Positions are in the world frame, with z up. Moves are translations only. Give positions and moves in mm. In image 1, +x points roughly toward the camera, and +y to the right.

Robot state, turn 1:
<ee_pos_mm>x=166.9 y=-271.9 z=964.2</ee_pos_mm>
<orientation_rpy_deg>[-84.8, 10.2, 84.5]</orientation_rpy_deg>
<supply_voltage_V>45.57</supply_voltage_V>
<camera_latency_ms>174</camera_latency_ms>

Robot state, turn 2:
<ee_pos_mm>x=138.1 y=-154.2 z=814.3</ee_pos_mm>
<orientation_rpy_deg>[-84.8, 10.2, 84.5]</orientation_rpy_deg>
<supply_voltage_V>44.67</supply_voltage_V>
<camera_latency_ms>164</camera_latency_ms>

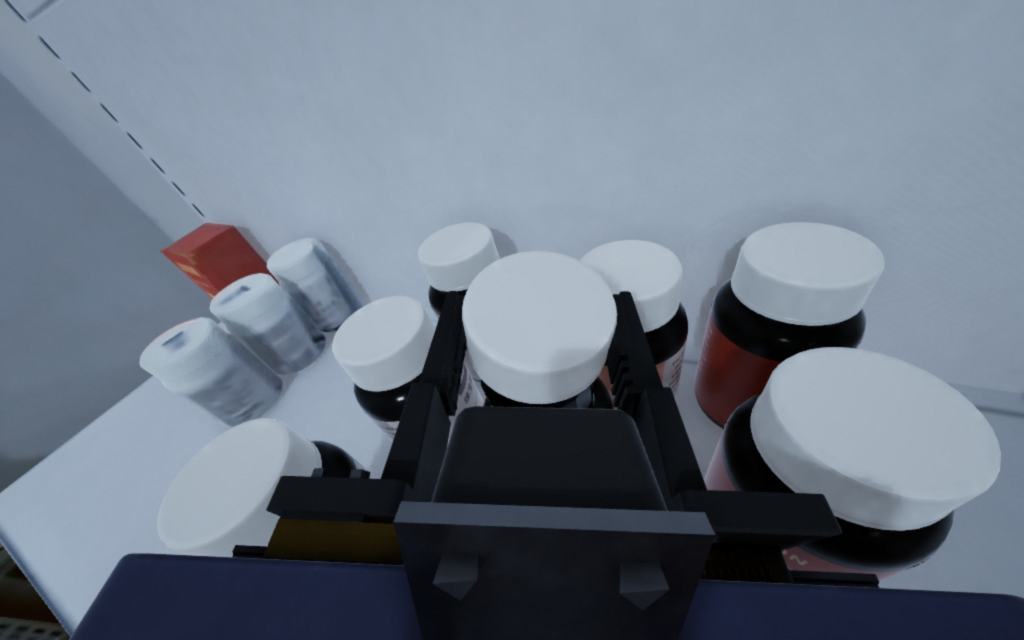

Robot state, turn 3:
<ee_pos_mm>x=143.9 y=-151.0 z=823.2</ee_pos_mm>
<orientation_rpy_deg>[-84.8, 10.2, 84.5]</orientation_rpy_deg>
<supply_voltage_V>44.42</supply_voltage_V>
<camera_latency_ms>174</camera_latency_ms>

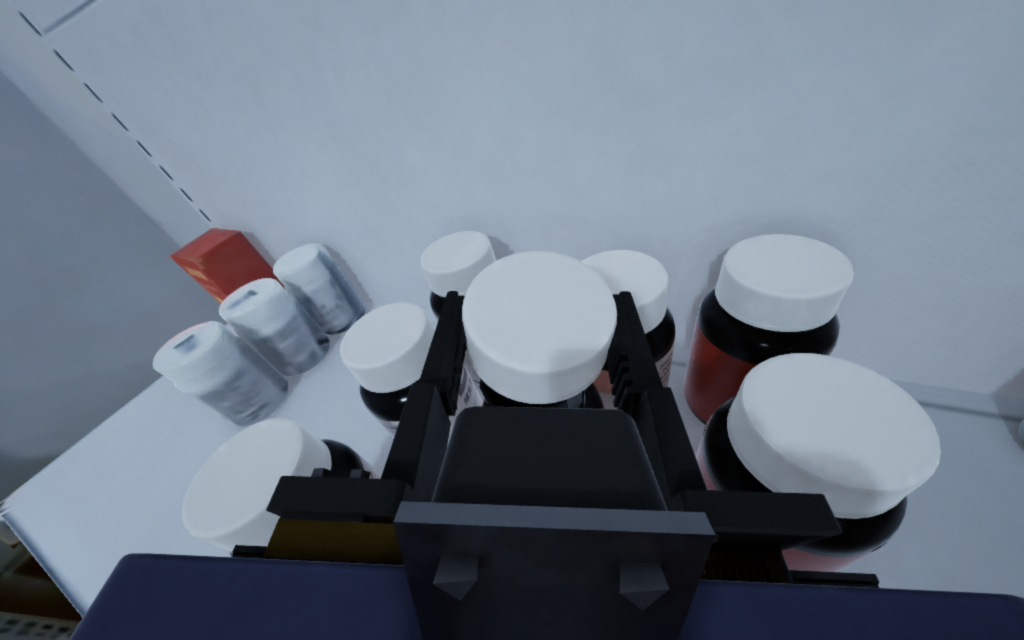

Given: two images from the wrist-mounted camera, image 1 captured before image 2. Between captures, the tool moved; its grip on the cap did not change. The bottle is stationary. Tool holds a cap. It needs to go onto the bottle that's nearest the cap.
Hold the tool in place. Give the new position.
x=143.9 y=-151.0 z=823.2
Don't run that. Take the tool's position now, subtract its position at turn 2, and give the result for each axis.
x=5.8 y=3.2 z=8.9
